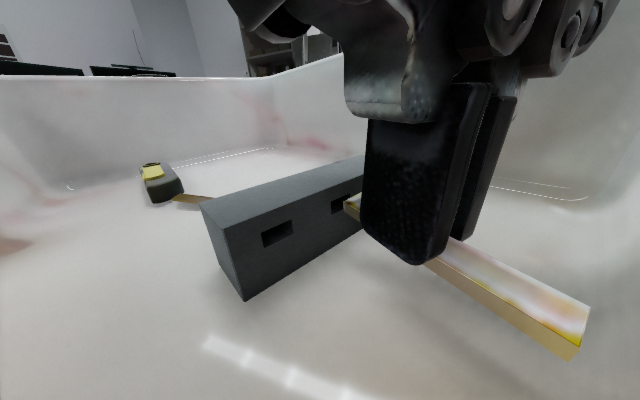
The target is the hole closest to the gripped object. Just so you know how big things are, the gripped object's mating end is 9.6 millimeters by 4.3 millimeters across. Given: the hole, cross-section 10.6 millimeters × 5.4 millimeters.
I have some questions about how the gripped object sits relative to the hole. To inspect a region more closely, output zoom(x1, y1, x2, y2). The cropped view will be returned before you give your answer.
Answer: zoom(290, 160, 390, 260)
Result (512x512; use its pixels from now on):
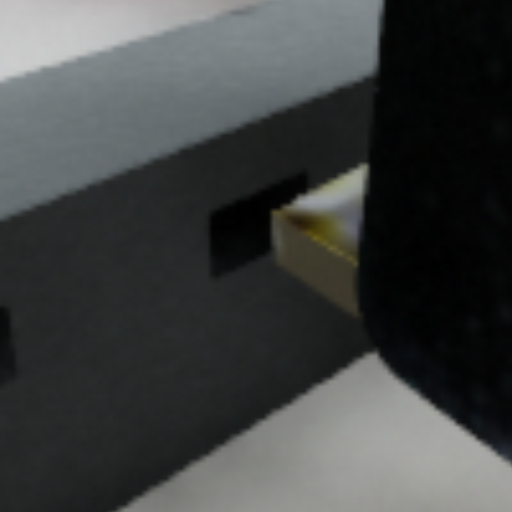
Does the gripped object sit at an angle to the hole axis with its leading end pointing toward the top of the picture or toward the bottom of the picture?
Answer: up
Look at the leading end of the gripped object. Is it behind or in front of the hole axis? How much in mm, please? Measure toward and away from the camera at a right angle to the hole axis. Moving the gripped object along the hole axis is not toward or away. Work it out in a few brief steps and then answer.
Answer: Leading end at (321,209), hole at (261,223)
Gap along the axis ≈ 4.5 mm
Pushed straight in, it lands at (274,193)
Its miss has a component of 2.6 px away from the viewer
Scale that way ≈ 8.51 px/mm
Offset = 2.6 / 8.51 = 0.3 mm
So: behind, 0.3 mm
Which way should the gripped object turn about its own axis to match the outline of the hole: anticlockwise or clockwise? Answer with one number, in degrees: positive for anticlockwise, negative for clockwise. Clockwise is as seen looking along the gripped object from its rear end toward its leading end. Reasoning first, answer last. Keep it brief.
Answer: Across its leading end, its midline runs from (268,234) to (370,184)
Matched to the hole, that would run from (268,227) to (370,192)
So it's rolled about 8° anticlockwise
So: -8
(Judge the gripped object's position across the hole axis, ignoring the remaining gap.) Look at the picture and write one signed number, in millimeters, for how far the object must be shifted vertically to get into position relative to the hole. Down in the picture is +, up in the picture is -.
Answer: +2.5 mm
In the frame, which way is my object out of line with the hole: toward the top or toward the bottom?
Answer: top
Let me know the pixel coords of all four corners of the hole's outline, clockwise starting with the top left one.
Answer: (208,213), (308,169), (309,232), (212,280)
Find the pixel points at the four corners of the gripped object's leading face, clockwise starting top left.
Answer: (265,208), (369,159), (372,209), (271,260)
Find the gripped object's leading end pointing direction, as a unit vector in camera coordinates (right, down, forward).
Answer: [-0.53, -0.37, 0.77]
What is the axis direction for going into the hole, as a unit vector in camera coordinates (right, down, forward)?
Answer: [-0.66, -0.26, 0.71]
